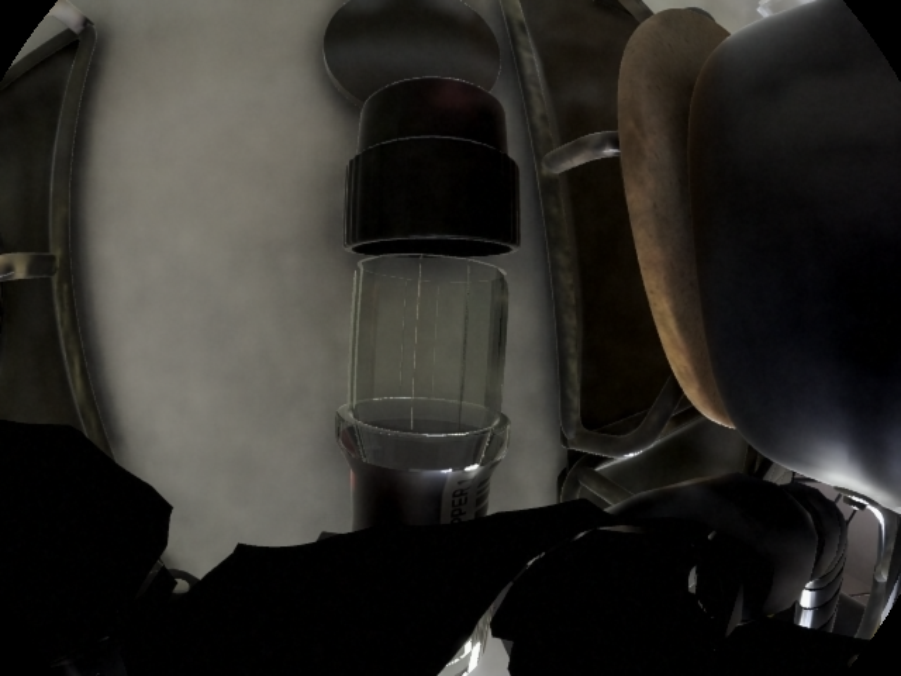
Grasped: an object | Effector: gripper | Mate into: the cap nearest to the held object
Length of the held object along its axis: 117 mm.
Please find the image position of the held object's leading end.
(431, 270)
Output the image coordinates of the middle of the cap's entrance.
(431, 249)
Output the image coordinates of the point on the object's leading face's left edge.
(357, 266)
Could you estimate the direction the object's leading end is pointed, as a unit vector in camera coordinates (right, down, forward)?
[0.06, -1.00, -0.01]
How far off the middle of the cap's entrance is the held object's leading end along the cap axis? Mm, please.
5 mm
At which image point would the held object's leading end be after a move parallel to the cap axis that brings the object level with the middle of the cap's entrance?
(431, 249)
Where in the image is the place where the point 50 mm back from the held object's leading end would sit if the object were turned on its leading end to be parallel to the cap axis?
(433, 460)
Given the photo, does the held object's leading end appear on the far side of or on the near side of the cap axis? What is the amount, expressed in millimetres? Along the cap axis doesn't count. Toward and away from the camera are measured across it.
Can't tell exactly from this view: somewhere between 11 mm to the near side and 2 mm to the far side. I'd look again from closer, or from another side.
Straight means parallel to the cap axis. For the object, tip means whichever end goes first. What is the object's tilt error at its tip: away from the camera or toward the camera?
The tip is off by 7° away from the camera.
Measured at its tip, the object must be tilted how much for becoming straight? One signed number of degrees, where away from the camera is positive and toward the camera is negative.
-7°
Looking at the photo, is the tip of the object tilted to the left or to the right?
To the right.
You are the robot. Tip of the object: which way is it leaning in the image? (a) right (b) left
a
